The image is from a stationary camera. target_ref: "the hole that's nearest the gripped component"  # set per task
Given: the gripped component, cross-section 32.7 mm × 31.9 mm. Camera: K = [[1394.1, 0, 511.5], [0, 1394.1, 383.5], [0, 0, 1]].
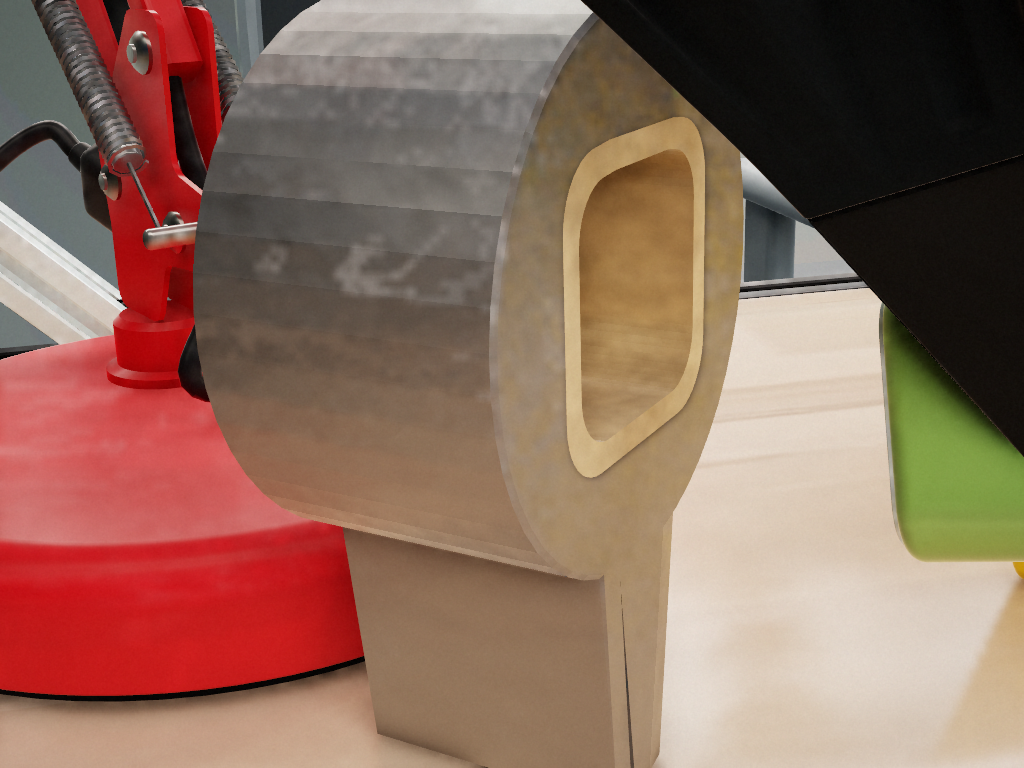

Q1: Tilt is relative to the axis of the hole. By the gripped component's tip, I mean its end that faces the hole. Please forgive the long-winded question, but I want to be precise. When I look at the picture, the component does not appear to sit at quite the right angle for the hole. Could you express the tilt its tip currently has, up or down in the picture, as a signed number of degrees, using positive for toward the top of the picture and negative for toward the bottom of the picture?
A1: -12°
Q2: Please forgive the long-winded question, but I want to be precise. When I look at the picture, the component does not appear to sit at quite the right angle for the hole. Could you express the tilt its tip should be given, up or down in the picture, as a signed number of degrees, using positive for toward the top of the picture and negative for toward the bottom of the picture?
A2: +12°
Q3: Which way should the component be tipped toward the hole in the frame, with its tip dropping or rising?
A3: rising
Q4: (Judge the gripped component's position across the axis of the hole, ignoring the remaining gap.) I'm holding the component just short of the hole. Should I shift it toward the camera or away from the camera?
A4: I should shift it away from the camera.
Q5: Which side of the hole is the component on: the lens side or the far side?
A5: the lens side
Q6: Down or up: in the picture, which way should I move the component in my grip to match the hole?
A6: up
